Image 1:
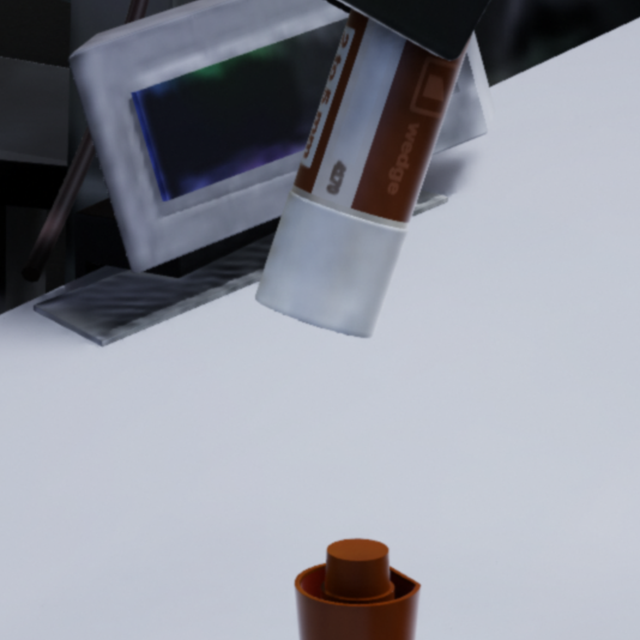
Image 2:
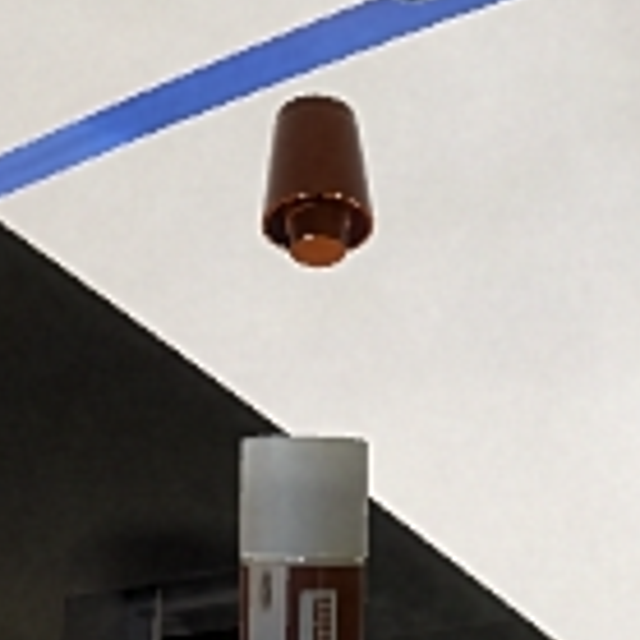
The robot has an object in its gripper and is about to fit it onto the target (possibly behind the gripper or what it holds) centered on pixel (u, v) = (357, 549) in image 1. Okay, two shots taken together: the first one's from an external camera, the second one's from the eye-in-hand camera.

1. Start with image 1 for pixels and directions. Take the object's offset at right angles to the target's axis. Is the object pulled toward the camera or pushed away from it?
pulled
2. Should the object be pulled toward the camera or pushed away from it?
pushed
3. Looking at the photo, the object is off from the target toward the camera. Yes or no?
Yes
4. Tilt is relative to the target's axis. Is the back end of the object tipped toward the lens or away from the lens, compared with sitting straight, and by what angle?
Away from the lens, 11°
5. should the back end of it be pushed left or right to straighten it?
left
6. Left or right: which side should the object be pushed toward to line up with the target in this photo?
right
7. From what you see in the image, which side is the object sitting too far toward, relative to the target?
The left
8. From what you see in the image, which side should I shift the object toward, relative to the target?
The right
